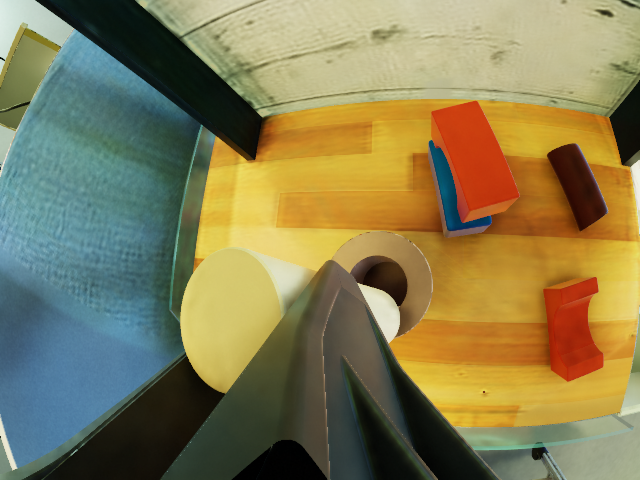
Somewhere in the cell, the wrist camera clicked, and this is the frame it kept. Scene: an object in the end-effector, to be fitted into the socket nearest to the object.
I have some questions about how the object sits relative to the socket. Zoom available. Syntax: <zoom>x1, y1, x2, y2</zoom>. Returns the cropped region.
<zoom>140, 170, 440, 470</zoom>
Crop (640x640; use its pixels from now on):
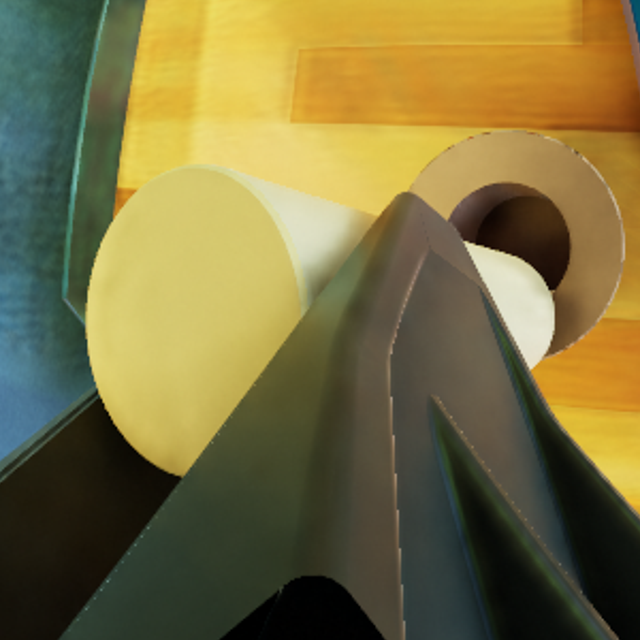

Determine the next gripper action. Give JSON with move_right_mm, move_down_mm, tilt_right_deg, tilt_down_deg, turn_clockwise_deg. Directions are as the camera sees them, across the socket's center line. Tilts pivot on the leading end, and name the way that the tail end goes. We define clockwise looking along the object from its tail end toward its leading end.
{"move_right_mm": 2.4, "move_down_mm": -15.2, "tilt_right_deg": 8, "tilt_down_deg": 6, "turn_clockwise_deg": 0}

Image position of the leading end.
(490, 318)

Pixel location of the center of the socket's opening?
(504, 248)

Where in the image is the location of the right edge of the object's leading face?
(555, 318)

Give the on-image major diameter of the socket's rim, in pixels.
132 px

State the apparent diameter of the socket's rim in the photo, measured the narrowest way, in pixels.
129 px

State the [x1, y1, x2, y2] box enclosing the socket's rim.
[441, 182, 570, 313]

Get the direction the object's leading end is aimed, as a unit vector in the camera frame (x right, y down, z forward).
[0.46, 0.24, 0.85]

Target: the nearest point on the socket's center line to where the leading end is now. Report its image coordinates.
(501, 248)

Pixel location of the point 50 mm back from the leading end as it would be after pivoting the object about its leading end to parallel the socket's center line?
(424, 360)

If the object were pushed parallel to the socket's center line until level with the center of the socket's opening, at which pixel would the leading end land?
(494, 315)

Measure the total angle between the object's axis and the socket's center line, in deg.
9°
